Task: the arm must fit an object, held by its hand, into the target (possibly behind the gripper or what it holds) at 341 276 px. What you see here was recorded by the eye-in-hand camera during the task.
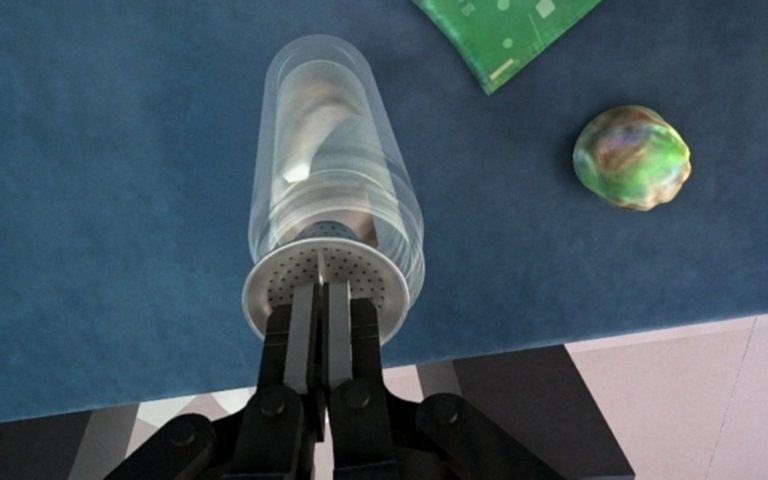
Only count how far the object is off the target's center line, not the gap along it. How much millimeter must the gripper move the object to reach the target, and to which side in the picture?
3.6 mm to the right
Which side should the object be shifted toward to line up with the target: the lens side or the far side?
the far side
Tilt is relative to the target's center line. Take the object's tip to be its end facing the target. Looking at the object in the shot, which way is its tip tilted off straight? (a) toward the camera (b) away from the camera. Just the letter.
a
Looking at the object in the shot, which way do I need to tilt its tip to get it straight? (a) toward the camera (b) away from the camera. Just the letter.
b
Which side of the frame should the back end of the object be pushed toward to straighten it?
Right
